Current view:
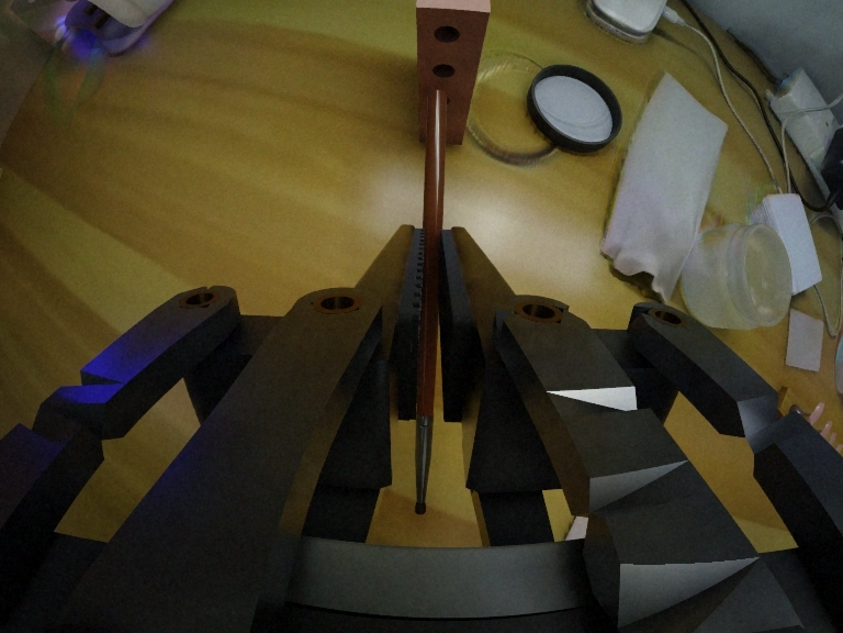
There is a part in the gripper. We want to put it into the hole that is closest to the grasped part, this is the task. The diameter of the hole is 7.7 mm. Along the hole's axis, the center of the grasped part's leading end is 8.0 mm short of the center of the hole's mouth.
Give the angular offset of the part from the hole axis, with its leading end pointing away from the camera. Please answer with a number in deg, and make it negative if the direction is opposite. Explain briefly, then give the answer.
If it were straight, the part would be seen about 54° from end-on
It's seen about 61° from end-on
Its tail end leans 61 - 54 = 7° away from the camera, so its leading end points towards the camera
Answer: -7

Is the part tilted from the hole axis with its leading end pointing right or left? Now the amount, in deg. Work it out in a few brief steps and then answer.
Leading end at (437, 92)
50 mm back along its center line: (432, 233)
If it were straight, that would be at (430, 229)
The difference has a component of 2.4 px right
At about 3.26 px/mm, that's 2.4 / 3.26 = 0.7 mm
Its tail end leans asin(0.7 / 50) = 1° that way, so its leading end points left
Answer: Left, 1°

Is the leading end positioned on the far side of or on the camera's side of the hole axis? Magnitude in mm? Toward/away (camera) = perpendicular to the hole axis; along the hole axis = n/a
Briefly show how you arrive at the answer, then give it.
Leading end at (437, 92), hole at (443, 71)
Gap along the axis ≈ 8.0 mm
Pushed straight in, it lands at (438, 75)
Its miss has a component of 4.5 px away from the camera
Scale that way ≈ 1.71 px/mm
Offset = 4.5 / 1.71 = 2.6 mm
Answer: Far side, 2.6 mm

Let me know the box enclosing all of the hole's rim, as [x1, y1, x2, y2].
[432, 64, 455, 77]

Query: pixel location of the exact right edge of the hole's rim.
(455, 71)

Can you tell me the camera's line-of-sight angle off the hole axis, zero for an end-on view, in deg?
50°

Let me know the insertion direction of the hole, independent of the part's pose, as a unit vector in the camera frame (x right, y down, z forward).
[0.06, -1.00, 0.02]

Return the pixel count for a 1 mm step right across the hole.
2.9
